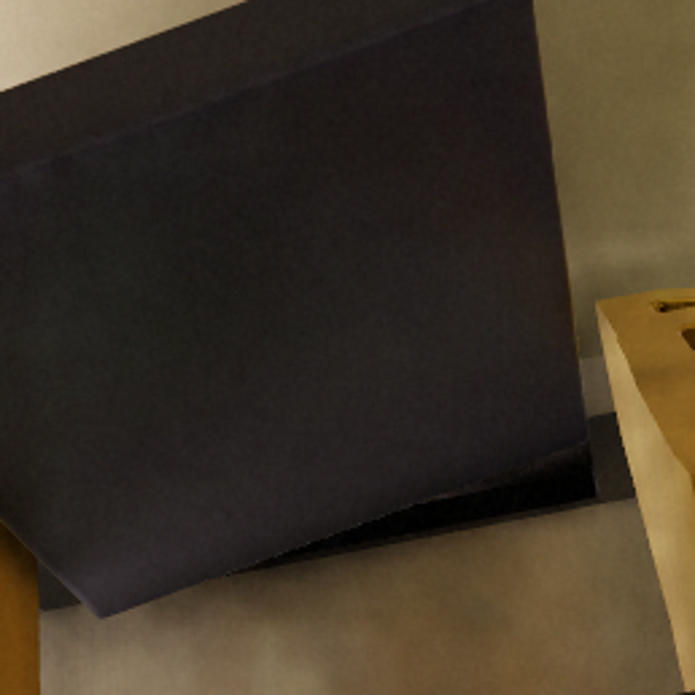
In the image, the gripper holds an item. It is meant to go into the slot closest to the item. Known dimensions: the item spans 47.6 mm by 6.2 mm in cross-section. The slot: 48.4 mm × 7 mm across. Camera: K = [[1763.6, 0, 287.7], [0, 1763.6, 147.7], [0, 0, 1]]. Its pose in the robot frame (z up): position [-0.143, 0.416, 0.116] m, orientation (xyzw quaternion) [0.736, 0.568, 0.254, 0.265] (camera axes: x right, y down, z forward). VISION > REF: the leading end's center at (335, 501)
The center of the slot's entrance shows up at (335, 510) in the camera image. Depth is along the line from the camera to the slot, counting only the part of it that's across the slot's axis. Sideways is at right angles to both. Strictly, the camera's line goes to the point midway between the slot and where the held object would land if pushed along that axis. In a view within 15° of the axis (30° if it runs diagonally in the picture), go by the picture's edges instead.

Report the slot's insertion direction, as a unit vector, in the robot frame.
[0.97, 0.00, -0.26]
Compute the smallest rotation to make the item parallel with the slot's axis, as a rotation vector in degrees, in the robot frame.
[0, 0, 0]
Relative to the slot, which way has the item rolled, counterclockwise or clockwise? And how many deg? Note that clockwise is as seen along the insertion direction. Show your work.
Across its leading end, its midline runs from (91, 591) to (579, 411)
Matched to the slot, that would run from (84, 550) to (592, 452)
So it's rolled about 10° counterclockwise
Final answer: Counterclockwise, 10°
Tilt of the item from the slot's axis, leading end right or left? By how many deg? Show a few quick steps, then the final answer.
Leading end at (335, 501)
50 mm back along its center line: (210, 251)
If it were straight, that would be at (205, 255)
The difference has a component of 6.6 px right
At about 14.82 px/mm, that's 6.6 / 14.82 = 0.4 mm
Its tail end leans asin(0.4 / 50) = 0° that way
Final answer: 0°
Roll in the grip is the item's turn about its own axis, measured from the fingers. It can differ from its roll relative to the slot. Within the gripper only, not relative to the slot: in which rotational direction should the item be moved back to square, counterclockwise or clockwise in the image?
Clockwise
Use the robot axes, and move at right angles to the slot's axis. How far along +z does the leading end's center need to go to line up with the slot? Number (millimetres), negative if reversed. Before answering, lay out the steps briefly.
Move right ≈ -0.4 mm, along [-0.08, 0.95, -0.31]
Move to the far side ≈ 0.4 mm, along [-0.25, -0.32, -0.92]
z: -0.4 × -0.31 + 0.4 × -0.92 = -0.2 mm
Final answer: -0.2
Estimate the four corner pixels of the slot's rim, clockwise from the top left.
(83, 524), (584, 425), (601, 496), (88, 595)
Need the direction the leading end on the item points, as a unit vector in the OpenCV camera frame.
[0.19, 0.51, 0.84]
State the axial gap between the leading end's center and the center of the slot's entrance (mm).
2.9 mm
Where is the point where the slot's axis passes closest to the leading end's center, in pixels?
(329, 500)
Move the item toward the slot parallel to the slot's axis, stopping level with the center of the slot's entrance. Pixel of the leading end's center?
(340, 512)
